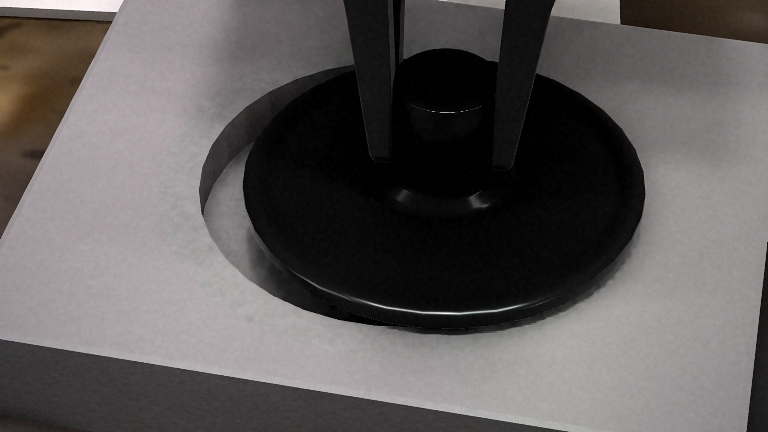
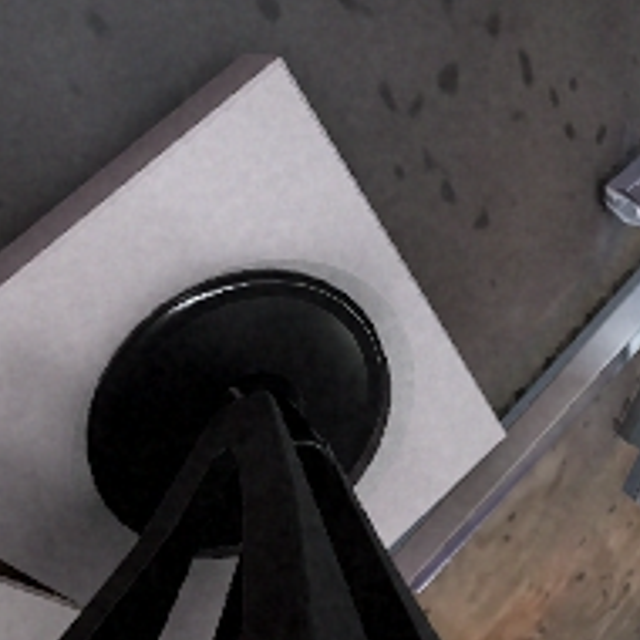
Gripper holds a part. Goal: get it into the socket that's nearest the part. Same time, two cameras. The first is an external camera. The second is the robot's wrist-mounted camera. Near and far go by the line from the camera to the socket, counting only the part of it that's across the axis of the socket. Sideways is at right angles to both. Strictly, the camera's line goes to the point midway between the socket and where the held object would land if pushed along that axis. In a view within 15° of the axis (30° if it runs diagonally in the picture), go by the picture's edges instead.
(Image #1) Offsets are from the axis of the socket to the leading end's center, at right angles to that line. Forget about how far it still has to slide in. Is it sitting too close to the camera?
Yes
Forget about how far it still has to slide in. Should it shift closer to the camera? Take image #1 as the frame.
No
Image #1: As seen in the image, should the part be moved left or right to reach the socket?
Left
